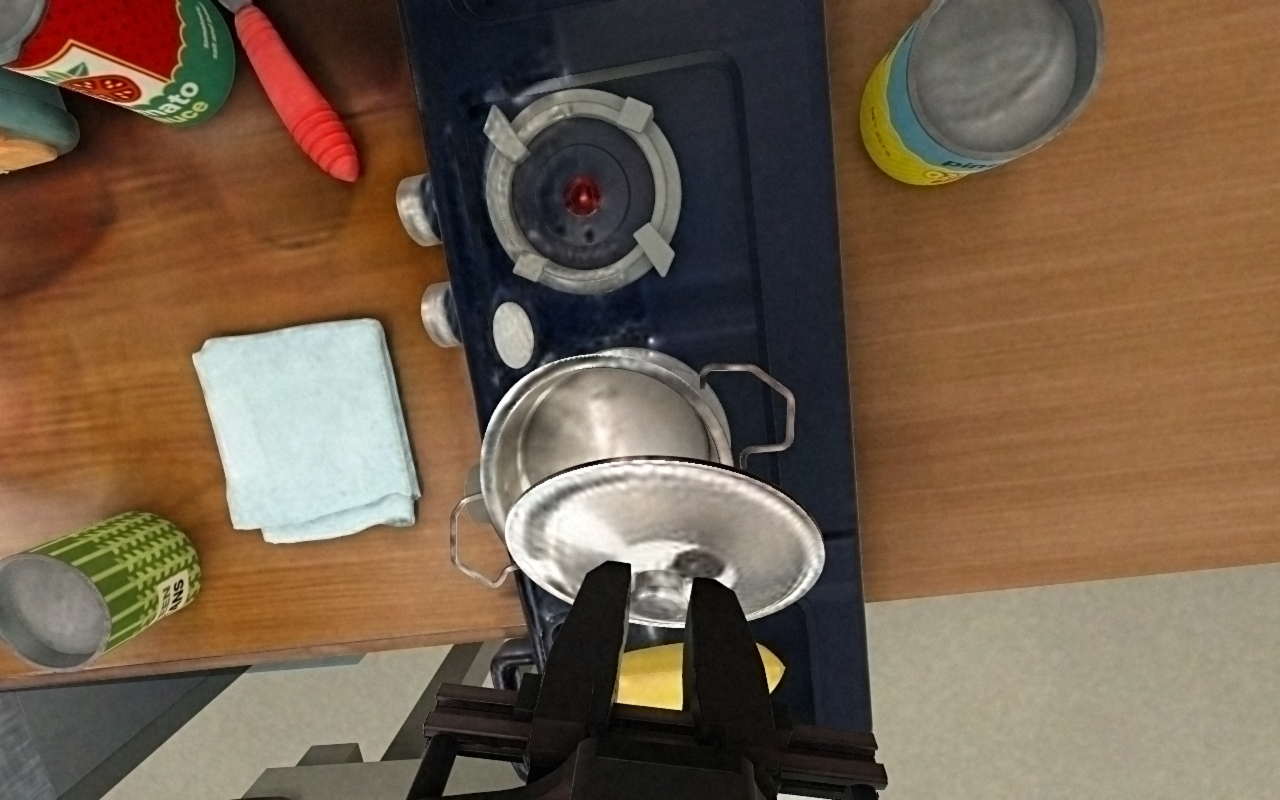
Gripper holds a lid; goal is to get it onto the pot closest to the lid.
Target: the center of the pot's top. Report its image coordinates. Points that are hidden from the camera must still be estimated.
(603, 483)
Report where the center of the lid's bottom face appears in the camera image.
(662, 554)
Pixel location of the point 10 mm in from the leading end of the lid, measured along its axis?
(660, 585)
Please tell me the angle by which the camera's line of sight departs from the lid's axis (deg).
60
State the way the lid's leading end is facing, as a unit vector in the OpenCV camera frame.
[0.09, -0.70, 0.71]
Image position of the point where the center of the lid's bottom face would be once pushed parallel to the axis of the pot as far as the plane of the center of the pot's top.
(664, 515)
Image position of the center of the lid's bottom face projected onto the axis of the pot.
(589, 518)
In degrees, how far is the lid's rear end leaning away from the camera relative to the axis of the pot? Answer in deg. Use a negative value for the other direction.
33
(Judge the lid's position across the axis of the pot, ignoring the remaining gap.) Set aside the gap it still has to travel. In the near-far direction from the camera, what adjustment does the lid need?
Move it nearer the camera.
